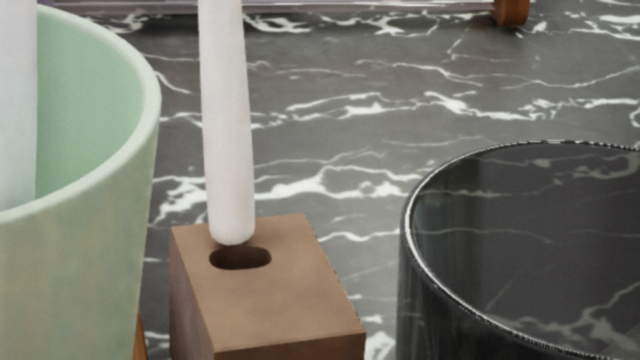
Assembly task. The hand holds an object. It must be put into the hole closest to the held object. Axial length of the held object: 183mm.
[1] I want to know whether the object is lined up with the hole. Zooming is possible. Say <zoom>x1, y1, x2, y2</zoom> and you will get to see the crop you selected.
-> <zoom>130, 30, 390, 290</zoom>
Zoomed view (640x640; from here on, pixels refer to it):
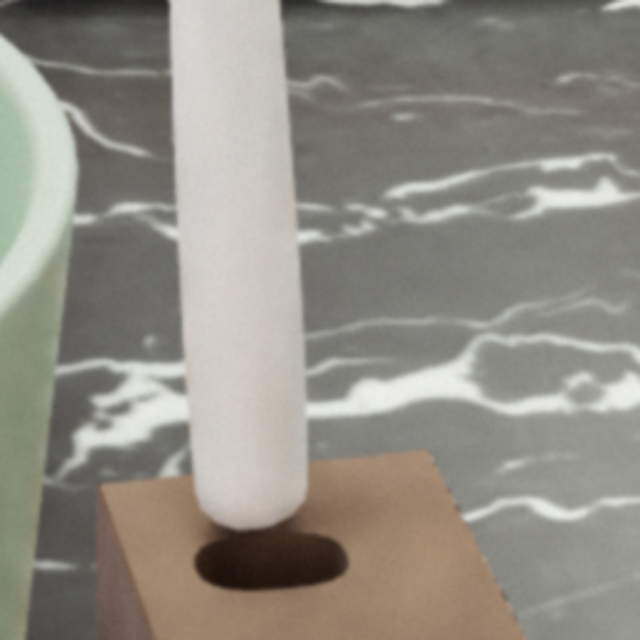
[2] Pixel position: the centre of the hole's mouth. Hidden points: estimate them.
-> [271, 561]
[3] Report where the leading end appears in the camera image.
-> [254, 528]
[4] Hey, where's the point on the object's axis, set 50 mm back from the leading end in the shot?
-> [229, 111]
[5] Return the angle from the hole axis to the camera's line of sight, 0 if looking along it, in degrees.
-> 56°
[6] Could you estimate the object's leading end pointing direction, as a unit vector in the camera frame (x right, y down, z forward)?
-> [0.03, 0.94, 0.33]
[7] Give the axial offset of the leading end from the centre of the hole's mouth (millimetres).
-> 0.3 mm
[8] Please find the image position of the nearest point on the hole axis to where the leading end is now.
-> [271, 559]
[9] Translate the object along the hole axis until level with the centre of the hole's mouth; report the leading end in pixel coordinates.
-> [254, 530]
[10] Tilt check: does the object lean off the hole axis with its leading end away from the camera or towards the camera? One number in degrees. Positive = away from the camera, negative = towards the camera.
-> -11
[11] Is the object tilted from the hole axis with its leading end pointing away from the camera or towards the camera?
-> Towards
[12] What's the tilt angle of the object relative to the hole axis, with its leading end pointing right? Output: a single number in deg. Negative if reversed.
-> +5
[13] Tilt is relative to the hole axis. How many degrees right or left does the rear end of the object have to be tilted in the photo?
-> 5° right.
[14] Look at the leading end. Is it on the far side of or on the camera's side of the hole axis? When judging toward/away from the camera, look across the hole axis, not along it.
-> Far side
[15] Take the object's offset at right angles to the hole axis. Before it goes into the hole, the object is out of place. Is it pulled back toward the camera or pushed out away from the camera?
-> Pushed out
